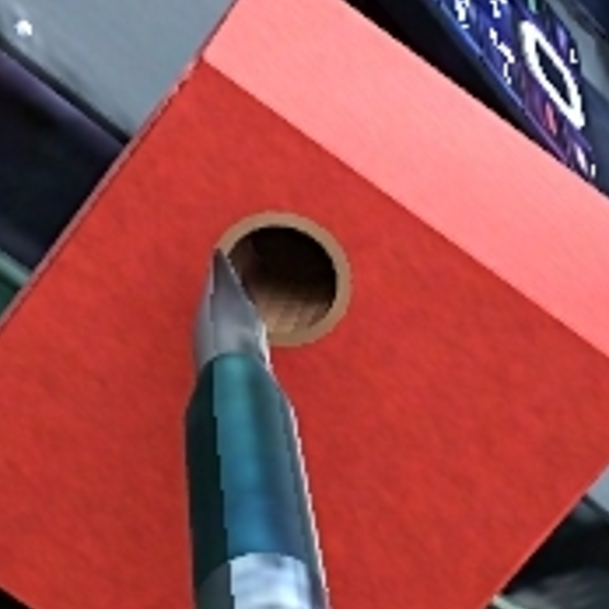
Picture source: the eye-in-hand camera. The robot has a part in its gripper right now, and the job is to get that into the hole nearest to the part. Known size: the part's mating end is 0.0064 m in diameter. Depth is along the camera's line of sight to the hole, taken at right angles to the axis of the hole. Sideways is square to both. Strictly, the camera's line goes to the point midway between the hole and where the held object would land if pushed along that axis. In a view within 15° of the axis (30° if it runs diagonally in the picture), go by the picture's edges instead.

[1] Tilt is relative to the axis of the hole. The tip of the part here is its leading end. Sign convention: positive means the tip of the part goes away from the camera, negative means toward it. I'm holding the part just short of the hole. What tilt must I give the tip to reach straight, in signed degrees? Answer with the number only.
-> 4

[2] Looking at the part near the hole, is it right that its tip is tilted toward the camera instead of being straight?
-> Yes

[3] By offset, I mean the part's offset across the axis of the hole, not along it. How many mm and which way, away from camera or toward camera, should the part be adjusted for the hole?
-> 1 mm away from the camera.

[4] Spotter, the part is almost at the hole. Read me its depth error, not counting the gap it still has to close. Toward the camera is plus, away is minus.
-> +1 mm

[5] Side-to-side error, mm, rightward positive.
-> -6 mm

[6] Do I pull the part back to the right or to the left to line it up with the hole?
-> right

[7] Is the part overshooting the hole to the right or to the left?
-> left

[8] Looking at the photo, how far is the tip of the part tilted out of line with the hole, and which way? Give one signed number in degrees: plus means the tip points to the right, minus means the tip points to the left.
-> -17°

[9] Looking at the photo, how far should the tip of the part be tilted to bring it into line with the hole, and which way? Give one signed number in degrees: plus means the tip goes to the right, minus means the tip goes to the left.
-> 17°
